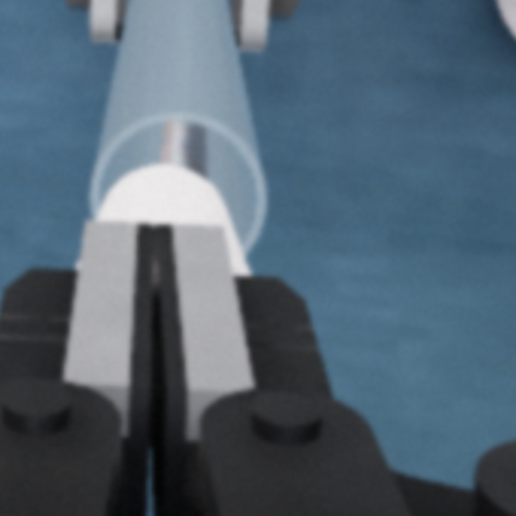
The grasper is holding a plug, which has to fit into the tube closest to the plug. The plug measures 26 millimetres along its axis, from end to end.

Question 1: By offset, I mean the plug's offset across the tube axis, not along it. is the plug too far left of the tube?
yes

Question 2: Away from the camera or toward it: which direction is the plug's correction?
Toward the camera.

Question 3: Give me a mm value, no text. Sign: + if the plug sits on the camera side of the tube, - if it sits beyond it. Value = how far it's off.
-1.6

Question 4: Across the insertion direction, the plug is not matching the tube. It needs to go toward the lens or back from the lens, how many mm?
Toward the lens, 1.6 mm.

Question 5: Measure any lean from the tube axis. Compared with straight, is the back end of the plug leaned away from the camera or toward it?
Away from the camera

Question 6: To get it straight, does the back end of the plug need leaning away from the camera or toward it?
Toward the camera

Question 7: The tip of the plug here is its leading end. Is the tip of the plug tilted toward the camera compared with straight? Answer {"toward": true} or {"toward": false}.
{"toward": true}
